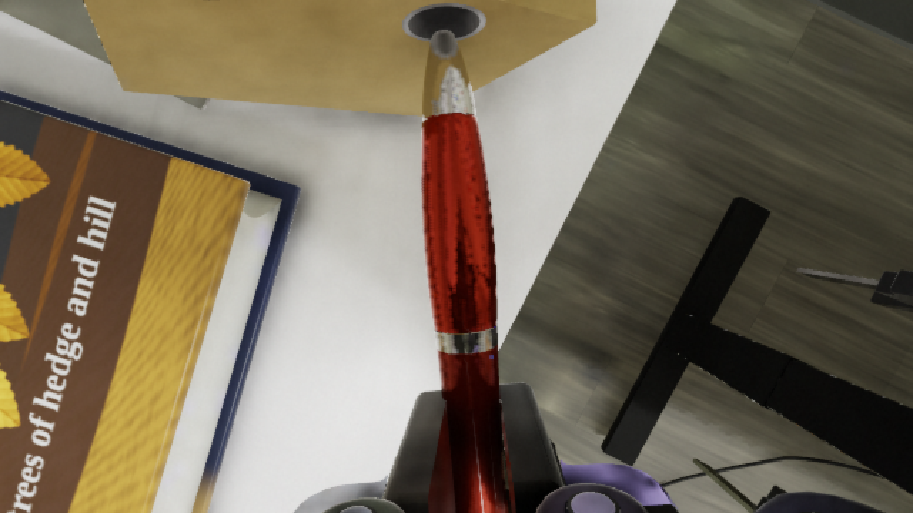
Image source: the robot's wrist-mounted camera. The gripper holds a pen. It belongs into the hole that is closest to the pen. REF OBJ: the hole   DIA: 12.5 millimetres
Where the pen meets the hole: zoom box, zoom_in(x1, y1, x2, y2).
zoom_in(220, 0, 560, 340)
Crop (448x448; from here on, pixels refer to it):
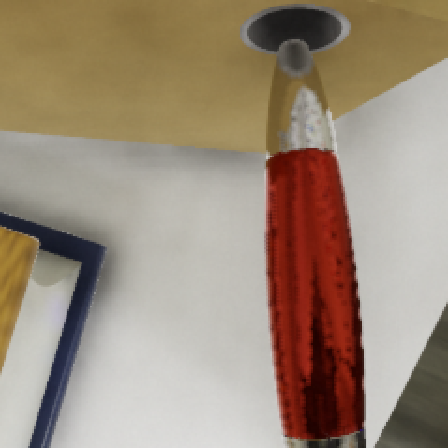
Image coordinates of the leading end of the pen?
[293, 44]
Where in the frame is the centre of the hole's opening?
[294, 32]
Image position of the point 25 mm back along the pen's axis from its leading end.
[307, 230]
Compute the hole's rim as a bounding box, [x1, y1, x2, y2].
[247, 8, 341, 52]
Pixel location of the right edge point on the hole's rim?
[342, 29]
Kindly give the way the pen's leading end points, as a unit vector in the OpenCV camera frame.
[-0.08, -0.99, -0.08]
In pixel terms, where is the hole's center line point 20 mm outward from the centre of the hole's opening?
[304, 186]
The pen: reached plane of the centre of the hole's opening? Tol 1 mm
Yes
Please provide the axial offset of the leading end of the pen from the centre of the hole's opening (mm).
1
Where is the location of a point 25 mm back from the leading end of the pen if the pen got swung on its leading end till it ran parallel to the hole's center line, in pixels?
[305, 230]
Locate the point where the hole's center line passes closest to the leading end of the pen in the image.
[295, 36]
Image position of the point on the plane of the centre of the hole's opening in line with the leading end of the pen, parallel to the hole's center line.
[293, 40]
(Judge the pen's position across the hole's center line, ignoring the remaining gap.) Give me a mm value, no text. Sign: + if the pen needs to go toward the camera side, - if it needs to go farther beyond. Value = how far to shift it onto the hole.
2
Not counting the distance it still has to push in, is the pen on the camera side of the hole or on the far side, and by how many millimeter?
On the far side, 2 mm.
